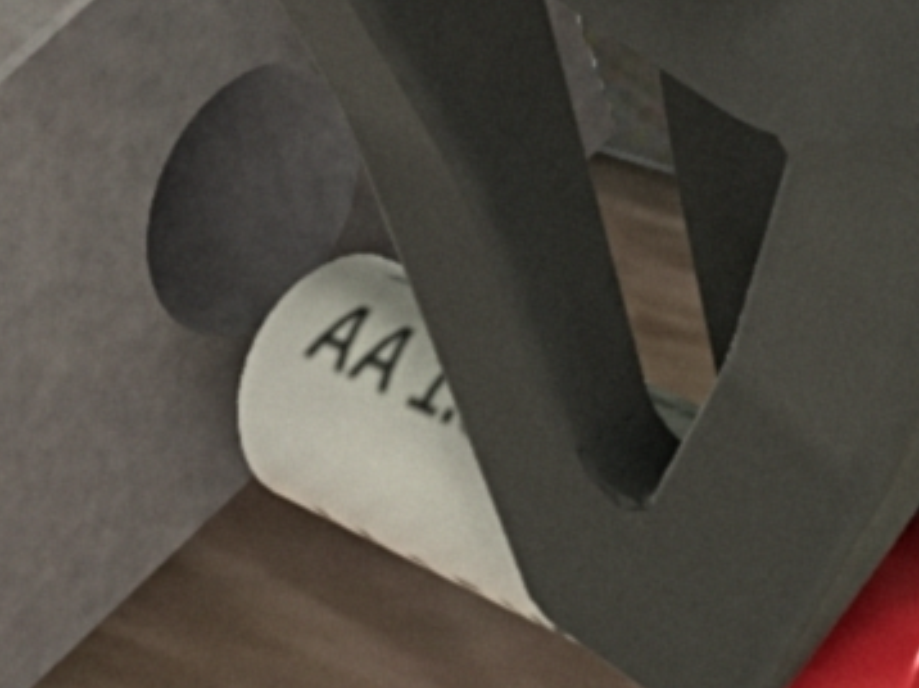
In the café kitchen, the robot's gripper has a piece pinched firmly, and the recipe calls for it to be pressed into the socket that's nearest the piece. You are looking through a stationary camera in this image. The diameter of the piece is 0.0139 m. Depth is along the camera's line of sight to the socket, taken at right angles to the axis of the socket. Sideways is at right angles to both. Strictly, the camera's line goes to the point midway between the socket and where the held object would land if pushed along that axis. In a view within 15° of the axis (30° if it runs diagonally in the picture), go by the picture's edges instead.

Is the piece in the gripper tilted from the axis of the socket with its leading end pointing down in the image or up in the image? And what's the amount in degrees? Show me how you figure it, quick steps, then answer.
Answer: Leading end at (323, 371)
30 mm back along its center line: (722, 564)
If it were straight, that would be at (719, 569)
The difference has a component of 5.4 px up in the image
At about 19.19 px/mm, that's 5.4 / 19.19 = 0.3 mm
Its back end leans asin(0.3 / 30) = 1° that way, so its leading end points down in the image
Final answer: Down, 1°
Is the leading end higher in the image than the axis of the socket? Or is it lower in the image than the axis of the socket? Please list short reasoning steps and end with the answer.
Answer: Leading end at (323, 371), socket at (253, 199)
Gap along the axis ≈ 8.4 mm
Pushed straight in, it lands at (218, 319)
Its miss has a component of 123.2 px down in the image
Scale that way ≈ 18.2 px/mm
Offset = 123.2 / 18.2 = 6.8 mm
Final answer: Lower
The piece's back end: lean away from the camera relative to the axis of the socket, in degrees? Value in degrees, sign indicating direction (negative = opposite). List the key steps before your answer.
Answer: Leading end at (323, 371)
30 mm back along its center line: (722, 564)
If it were straight, that would be at (719, 569)
The difference has a component of 0.4 px away from the camera
At about 11.49 px/mm, that's 0.4 / 11.49 = 0.0 mm
Its back end leans asin(0.0 / 30) = 0° that way
Final answer: 0
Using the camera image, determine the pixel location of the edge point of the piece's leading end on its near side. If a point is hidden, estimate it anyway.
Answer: (248, 335)
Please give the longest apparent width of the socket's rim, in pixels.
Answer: 291 px
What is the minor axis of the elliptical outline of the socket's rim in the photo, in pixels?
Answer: 188 px
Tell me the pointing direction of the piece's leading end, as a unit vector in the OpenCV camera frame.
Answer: [-0.70, -0.28, 0.66]
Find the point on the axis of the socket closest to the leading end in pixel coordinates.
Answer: (359, 250)
